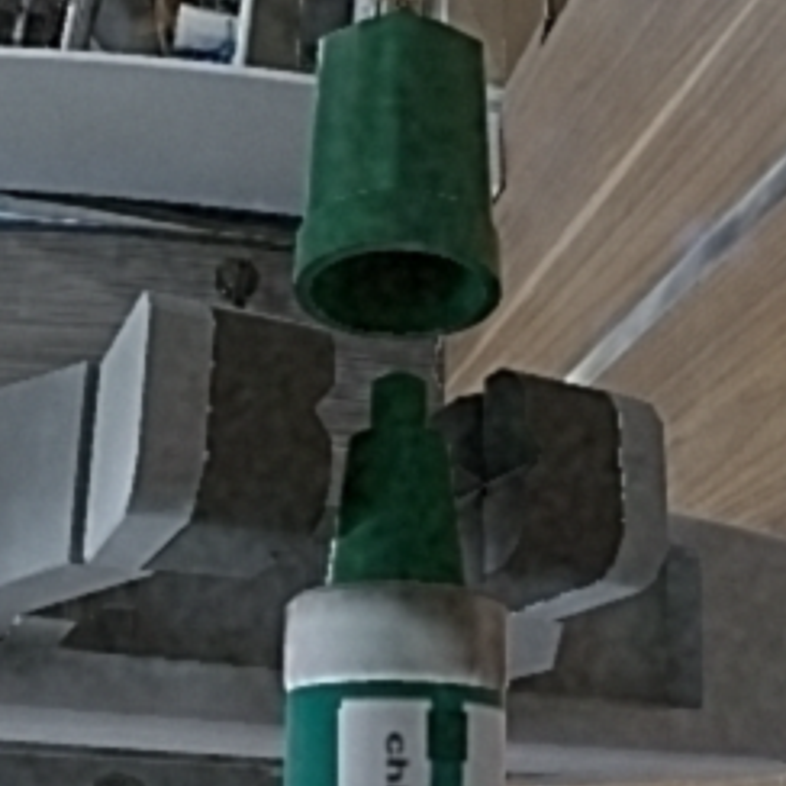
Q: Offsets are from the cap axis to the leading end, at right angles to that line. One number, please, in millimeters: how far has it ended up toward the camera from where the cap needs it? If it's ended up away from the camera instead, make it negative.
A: +2.3 mm
